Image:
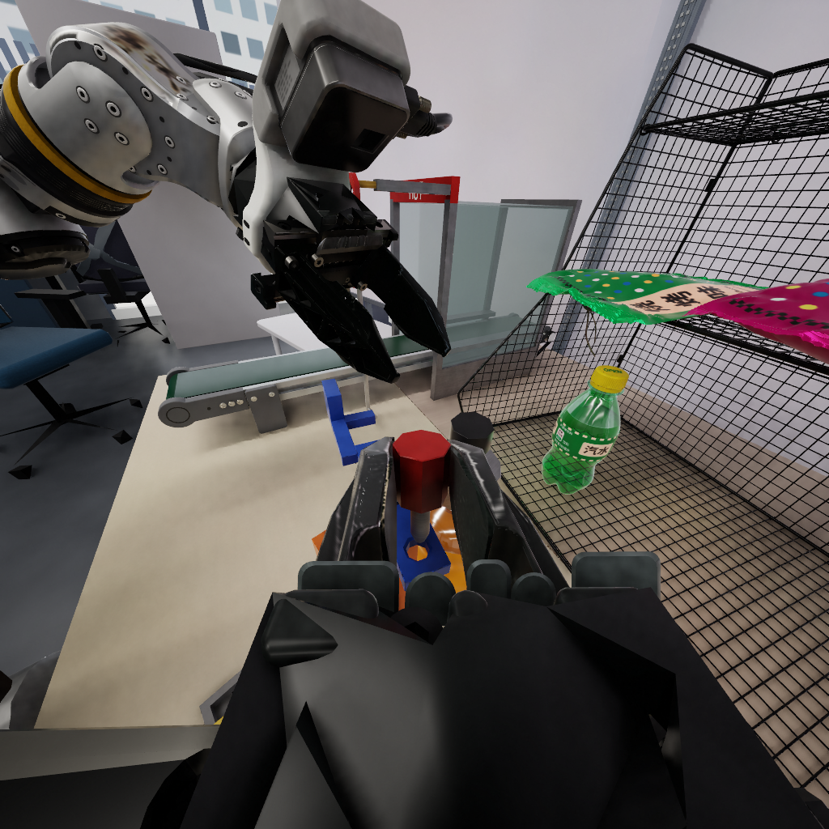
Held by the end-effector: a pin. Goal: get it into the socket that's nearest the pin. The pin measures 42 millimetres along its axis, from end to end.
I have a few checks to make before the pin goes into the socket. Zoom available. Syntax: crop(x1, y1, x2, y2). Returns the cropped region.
crop(340, 460, 460, 580)
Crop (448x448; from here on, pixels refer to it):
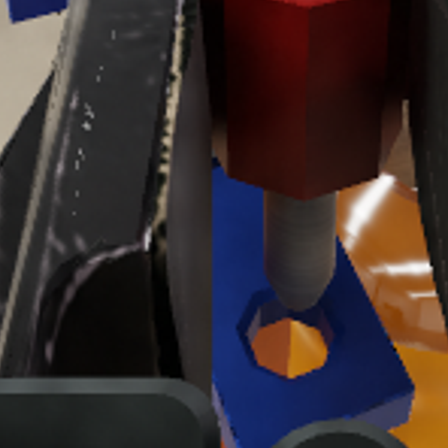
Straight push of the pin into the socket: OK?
No. Tilt the pin's tail end 2 degrees to the right and 9 degrees nearer to the camera, pivoting on its lower end. Move the pin 2.2 mm nearer to the camera. Then slide it straight in.
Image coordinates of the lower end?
[298, 295]
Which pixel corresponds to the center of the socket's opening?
[290, 329]
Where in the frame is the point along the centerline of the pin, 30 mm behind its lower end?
[303, 55]
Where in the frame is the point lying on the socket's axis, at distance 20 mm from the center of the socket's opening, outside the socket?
[299, 207]
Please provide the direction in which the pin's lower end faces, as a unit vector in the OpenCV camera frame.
[-0.01, 0.90, 0.44]
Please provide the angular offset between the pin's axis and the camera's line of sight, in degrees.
41 degrees
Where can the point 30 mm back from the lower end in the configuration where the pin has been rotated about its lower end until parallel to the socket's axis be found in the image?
[313, 94]
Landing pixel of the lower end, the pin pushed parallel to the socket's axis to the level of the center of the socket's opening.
[297, 310]
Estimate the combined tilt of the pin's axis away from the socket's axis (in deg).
9 degrees
